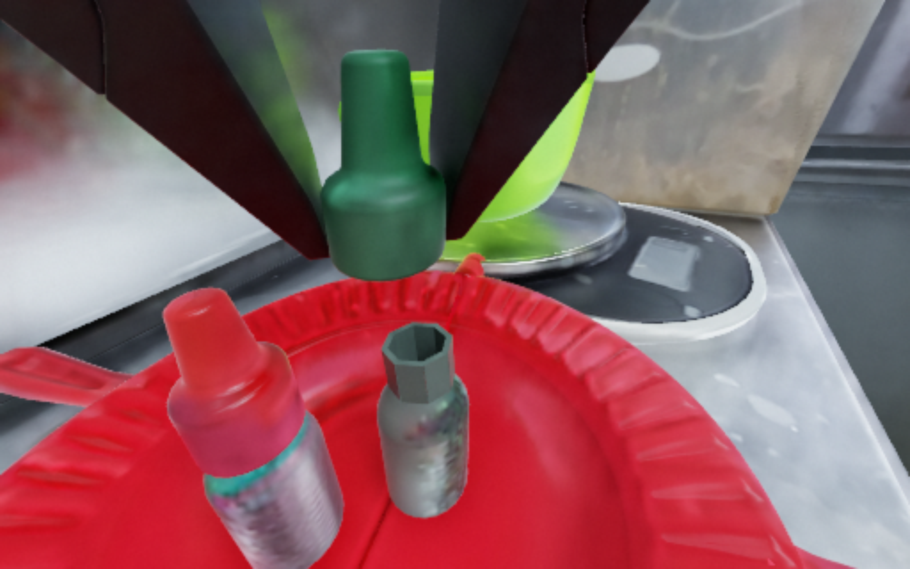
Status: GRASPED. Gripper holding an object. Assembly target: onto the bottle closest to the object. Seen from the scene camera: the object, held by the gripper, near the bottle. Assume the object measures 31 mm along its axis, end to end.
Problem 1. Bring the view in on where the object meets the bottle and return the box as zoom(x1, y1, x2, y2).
zoom(150, 0, 700, 550)
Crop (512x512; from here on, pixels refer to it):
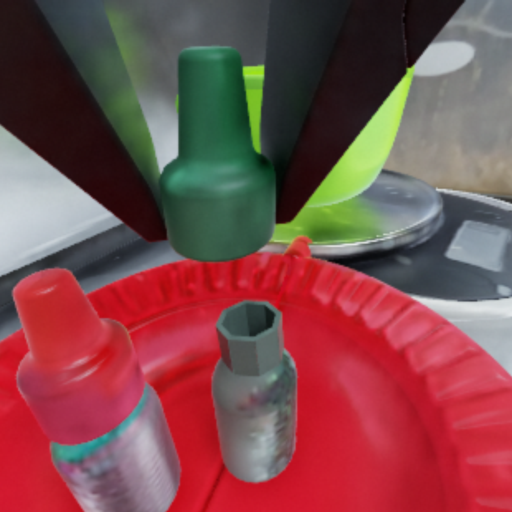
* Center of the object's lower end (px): (223, 235)
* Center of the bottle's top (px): (248, 319)
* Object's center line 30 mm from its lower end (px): (199, 53)
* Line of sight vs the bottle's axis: 52 degrees
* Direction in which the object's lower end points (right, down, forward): [0.01, 0.81, 0.58]
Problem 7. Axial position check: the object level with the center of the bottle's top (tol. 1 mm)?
No
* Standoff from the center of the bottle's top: 0.0240 m
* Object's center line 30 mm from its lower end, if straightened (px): (195, 53)
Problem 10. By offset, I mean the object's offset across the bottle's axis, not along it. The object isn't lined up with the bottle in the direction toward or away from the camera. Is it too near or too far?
Too near
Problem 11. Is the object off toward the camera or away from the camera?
toward the camera
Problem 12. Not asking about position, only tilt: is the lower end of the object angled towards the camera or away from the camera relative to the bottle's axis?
Away
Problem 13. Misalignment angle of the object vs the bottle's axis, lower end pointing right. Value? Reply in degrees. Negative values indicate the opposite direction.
-1
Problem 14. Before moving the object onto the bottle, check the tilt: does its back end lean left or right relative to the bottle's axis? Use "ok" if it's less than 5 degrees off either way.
ok
